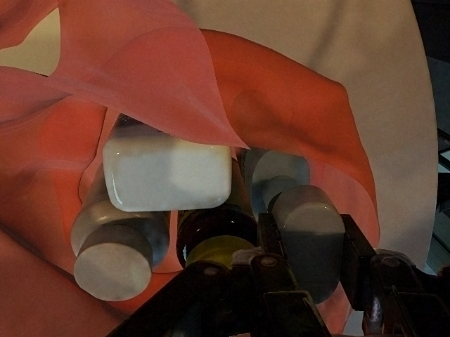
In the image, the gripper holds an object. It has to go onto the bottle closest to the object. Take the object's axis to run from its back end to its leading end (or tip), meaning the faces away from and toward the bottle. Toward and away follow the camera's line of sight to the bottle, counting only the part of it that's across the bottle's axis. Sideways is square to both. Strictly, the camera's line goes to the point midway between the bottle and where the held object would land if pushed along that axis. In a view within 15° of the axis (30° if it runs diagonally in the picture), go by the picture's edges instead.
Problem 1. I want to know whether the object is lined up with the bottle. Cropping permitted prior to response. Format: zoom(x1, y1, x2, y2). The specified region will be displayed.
zoom(240, 140, 380, 280)
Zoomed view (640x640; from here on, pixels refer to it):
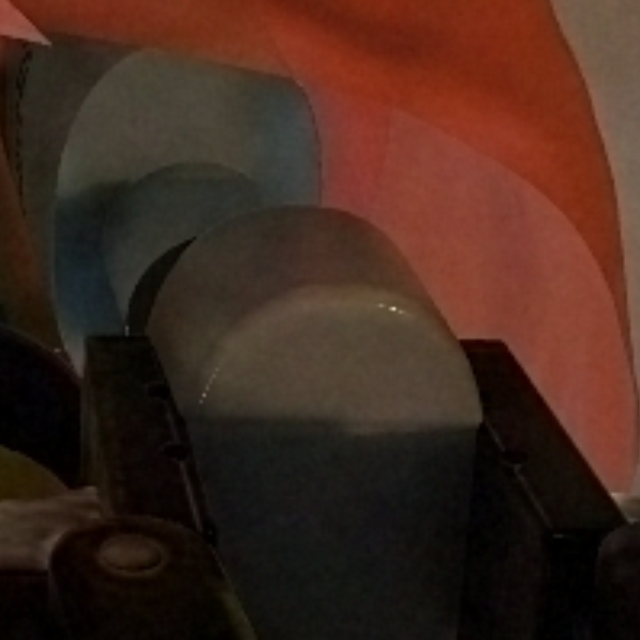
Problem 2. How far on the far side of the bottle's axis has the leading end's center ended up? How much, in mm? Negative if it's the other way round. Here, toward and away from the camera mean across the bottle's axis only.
10.5
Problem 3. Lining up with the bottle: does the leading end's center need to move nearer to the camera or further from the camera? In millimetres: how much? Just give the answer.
10.5 mm nearer
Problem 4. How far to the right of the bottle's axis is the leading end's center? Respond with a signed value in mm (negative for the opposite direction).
0.8
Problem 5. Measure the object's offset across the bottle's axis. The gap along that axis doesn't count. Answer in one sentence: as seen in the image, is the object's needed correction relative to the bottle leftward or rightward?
Its needed correction is leftward.
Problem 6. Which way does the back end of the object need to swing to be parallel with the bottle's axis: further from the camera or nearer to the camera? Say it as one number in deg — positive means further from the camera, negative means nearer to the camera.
11.3
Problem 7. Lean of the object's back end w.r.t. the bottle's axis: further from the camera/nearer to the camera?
Nearer
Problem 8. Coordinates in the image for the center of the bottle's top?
(219, 312)
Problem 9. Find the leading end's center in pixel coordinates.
(278, 427)
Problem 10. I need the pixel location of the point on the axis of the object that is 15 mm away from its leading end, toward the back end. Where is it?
(309, 505)
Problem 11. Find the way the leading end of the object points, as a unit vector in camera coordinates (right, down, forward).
[0.01, -0.29, 0.96]
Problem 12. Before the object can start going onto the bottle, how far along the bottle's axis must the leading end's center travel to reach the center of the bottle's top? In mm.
6.3 mm
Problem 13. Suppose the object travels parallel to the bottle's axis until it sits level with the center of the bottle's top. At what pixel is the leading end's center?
(261, 389)
